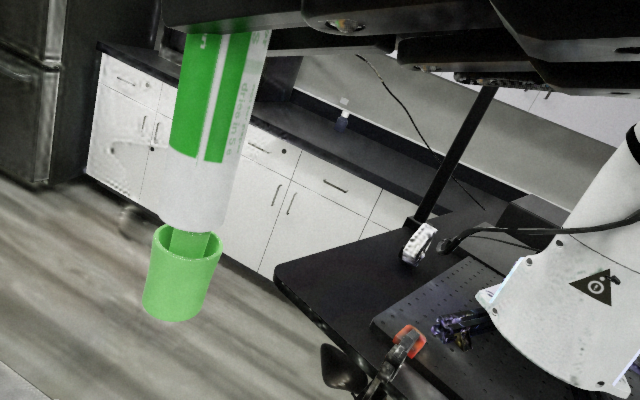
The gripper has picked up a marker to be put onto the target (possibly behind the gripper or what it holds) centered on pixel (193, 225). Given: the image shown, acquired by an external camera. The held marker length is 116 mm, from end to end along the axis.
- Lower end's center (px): (191, 217)
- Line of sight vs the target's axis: 59 degrees
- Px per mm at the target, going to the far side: 1.9
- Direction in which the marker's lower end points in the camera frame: [-0.30, 0.89, 0.34]
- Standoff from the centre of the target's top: 3.3 mm
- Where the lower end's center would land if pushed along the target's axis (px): (188, 227)
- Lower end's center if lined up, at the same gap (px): (196, 215)
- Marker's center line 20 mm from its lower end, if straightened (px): (210, 148)

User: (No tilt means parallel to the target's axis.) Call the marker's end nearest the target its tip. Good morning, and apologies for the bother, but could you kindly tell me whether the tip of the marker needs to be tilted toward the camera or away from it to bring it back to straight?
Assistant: Away

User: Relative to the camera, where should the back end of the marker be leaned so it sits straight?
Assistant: Toward the camera

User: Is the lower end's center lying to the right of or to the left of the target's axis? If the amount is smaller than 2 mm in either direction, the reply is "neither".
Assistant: neither

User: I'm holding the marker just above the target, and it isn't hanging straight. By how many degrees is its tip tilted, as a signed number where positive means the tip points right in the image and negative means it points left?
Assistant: 3°

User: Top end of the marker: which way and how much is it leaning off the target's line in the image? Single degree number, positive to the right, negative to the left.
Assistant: -3°

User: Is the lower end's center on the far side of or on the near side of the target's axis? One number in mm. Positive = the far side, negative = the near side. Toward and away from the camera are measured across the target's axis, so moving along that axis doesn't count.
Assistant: -1.7

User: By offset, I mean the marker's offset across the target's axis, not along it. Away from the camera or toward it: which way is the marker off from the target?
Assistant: toward
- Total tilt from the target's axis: 4 degrees
